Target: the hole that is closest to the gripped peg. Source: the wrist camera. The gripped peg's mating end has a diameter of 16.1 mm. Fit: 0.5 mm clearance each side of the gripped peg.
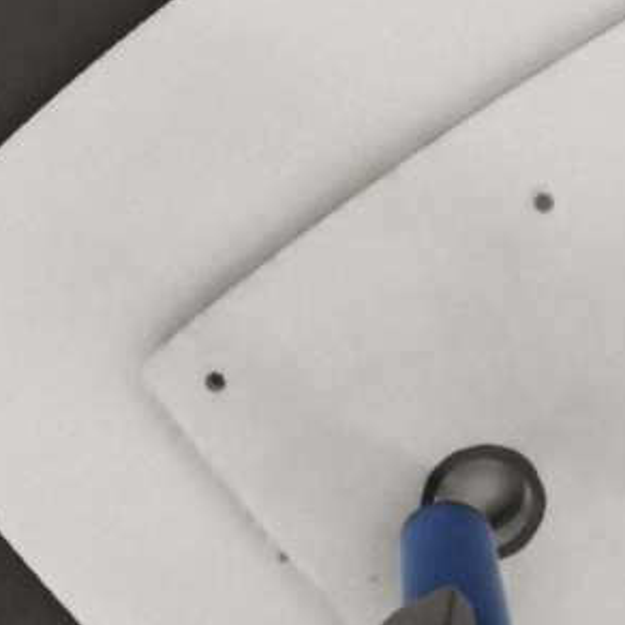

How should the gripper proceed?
Swing the gripped peg's back end 9° closer to the camera, pivoting on its leading end. Shift the gripped peg 7.6 mm right and 2.1 mm closer to the camera. Then guide it straight in.
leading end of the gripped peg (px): [445, 540]
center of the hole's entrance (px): [483, 506]
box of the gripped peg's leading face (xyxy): [398, 498, 493, 579]
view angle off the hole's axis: 21°
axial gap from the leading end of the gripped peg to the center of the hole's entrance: 6.1 mm
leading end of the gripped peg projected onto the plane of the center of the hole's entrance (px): [443, 526]
